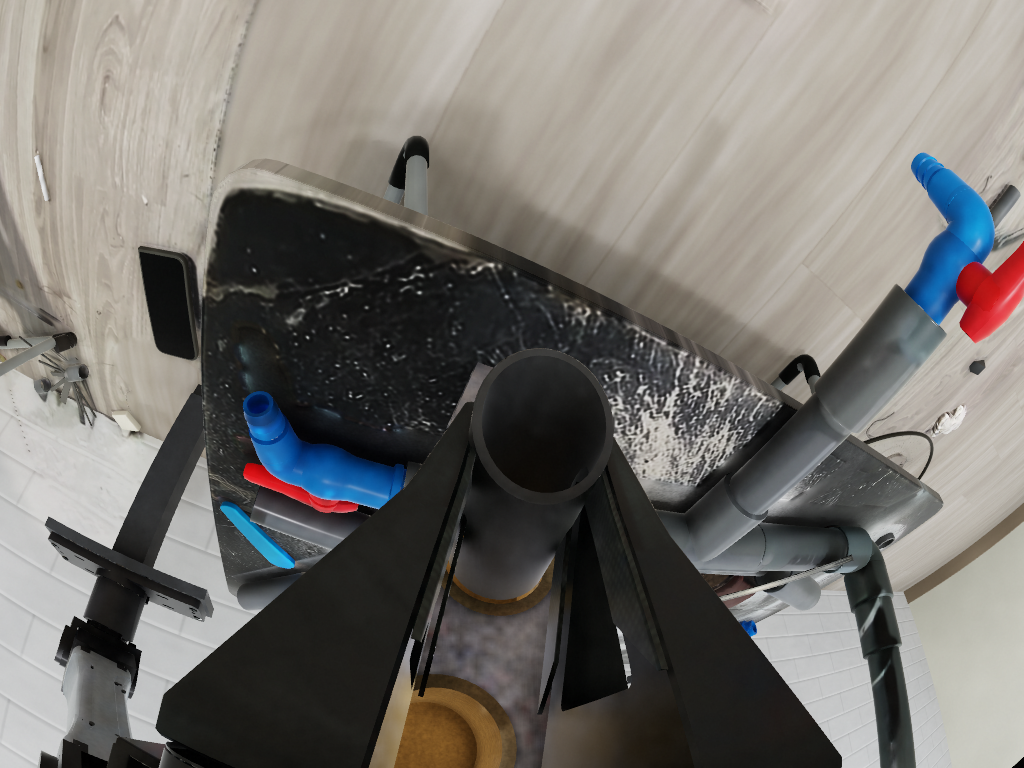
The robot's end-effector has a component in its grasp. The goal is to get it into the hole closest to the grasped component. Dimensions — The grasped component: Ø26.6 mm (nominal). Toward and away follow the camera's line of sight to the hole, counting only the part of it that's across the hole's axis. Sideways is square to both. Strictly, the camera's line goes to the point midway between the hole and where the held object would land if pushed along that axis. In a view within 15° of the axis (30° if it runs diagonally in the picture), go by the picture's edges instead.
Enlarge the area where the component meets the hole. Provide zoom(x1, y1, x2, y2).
zoom(350, 320, 680, 650)
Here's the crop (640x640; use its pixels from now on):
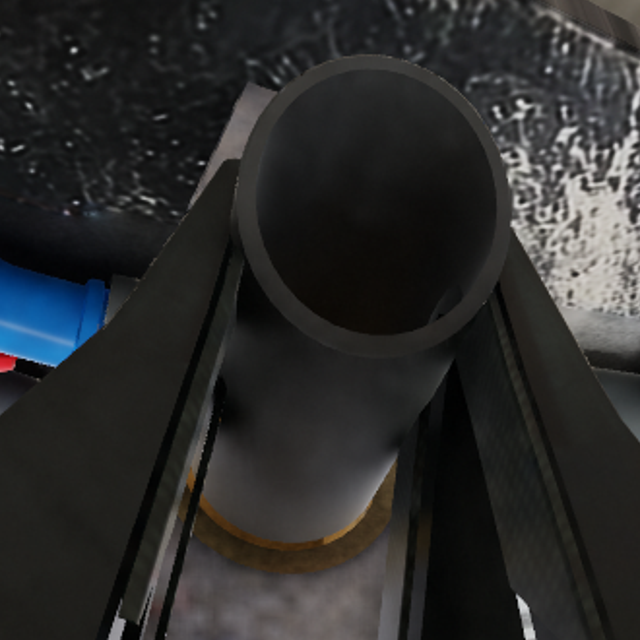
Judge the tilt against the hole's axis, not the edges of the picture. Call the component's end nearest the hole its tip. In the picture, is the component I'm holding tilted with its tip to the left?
No
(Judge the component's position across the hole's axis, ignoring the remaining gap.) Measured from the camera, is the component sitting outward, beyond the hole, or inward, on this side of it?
Inward
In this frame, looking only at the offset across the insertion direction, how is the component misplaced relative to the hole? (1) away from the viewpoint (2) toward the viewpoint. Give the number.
2
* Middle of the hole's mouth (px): [281, 455]
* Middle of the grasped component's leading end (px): [285, 455]
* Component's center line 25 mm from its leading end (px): [321, 360]
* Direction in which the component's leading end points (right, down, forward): [-0.19, 0.73, 0.66]
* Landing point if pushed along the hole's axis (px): [279, 466]
